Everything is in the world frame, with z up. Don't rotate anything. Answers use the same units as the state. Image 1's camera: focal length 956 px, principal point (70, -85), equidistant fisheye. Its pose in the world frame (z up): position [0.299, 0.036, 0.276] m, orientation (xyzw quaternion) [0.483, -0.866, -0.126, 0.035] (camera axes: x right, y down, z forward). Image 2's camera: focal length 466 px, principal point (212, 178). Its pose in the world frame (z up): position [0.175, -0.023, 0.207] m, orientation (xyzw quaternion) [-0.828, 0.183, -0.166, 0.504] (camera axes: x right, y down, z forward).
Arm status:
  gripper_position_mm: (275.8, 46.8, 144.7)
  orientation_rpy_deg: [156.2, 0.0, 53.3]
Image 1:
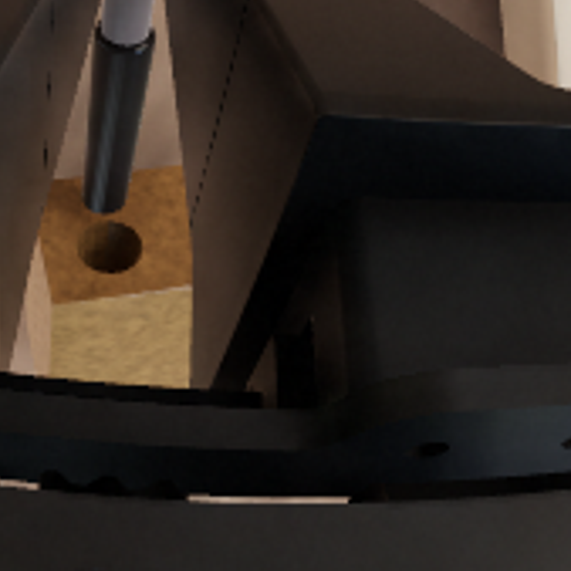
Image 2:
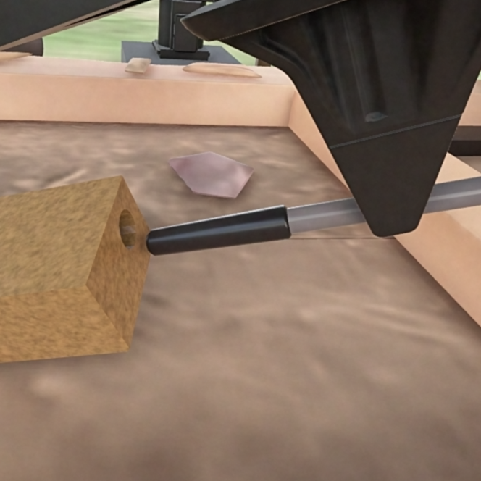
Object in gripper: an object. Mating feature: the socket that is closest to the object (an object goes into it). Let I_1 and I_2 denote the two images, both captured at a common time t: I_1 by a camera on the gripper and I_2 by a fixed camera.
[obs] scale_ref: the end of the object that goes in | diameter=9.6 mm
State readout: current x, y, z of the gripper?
(275.8, 46.8, 144.7)
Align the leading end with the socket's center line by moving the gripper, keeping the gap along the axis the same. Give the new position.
(272.9, 46.7, 151.4)
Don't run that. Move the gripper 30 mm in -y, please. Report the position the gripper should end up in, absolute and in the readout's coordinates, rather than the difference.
(275.8, 16.8, 144.7)
